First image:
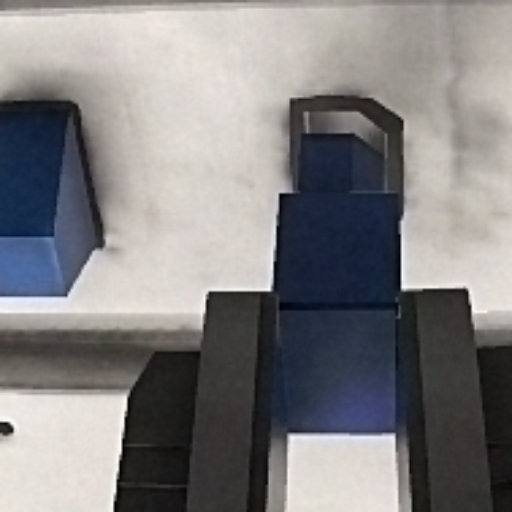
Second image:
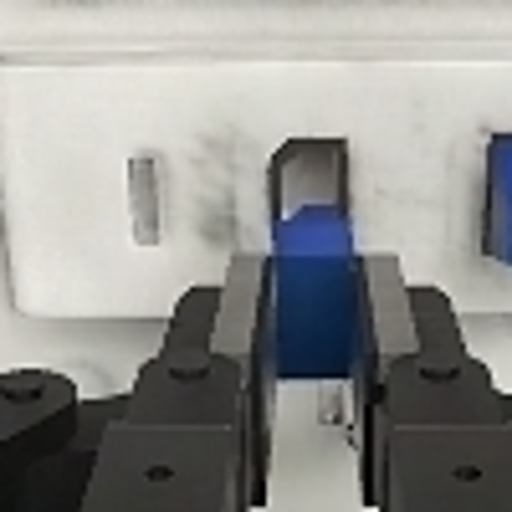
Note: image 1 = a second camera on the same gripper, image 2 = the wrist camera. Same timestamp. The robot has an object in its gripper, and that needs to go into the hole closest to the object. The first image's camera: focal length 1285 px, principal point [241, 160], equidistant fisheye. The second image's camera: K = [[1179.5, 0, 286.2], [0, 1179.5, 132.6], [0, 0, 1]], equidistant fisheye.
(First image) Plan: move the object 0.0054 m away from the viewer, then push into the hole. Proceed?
No. Swing the object's tail end 4 degrees toward the viewer, pivoting on its leading end. Then make that move, and slide it straight in.
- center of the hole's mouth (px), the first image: [347, 172]
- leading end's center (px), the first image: [344, 192]
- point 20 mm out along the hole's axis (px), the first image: [345, 290]
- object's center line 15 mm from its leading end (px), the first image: [341, 294]
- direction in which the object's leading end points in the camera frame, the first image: [0.08, -0.68, 0.73]
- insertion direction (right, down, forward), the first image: [0.07, -0.63, 0.77]
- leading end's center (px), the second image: [310, 253]
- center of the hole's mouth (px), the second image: [308, 199]
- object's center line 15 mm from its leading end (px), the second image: [312, 291]
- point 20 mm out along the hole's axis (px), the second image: [310, 251]
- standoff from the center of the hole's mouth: 0.0099 m
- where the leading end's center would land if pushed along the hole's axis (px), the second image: [309, 227]
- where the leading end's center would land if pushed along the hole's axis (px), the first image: [344, 136]
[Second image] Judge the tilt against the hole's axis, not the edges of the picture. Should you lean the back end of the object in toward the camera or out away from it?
away
